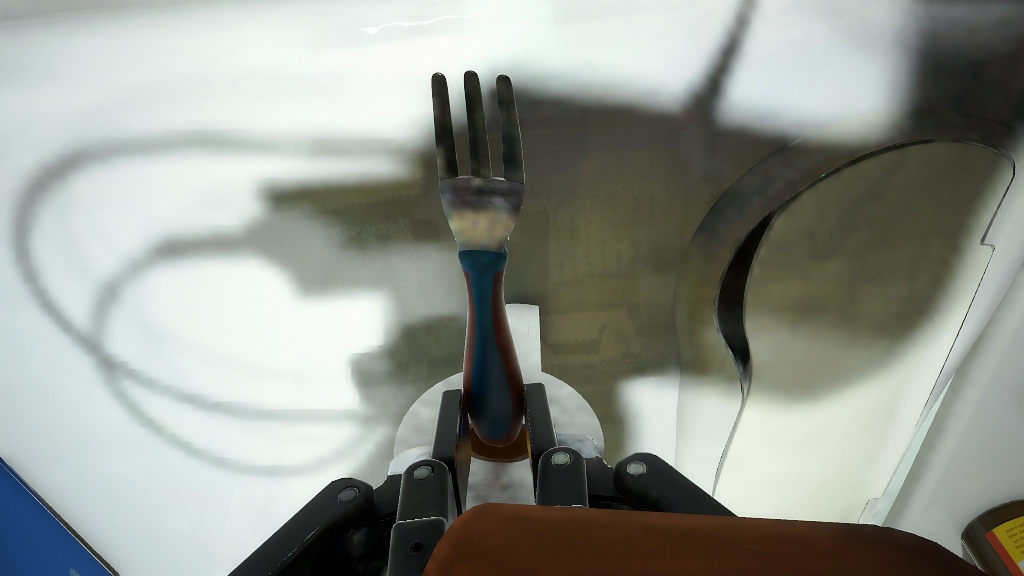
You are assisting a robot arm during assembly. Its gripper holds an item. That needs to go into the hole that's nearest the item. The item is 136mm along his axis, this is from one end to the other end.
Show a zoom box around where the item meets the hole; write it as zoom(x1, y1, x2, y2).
zoom(400, 280, 640, 520)
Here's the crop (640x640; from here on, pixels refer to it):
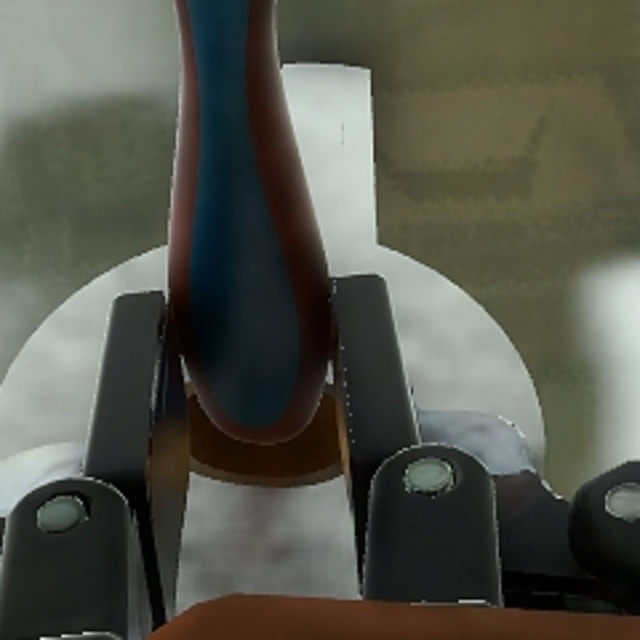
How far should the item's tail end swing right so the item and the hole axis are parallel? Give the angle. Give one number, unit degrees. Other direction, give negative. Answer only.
0
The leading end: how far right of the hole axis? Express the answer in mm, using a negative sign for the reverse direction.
-0.5
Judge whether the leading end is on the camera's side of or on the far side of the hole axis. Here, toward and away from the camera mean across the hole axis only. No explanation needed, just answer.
camera's side
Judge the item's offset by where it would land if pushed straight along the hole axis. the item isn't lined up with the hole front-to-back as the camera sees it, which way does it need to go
back, away from the camera
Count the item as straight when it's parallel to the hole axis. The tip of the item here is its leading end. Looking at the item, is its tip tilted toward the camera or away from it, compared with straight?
away
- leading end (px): (260, 433)
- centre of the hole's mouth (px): (264, 427)
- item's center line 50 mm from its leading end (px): (243, 180)
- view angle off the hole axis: 38°
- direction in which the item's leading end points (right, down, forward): [0.02, 0.73, 0.69]
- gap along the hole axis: 3.1 mm
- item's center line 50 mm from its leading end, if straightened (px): (244, 156)
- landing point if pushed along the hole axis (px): (261, 448)
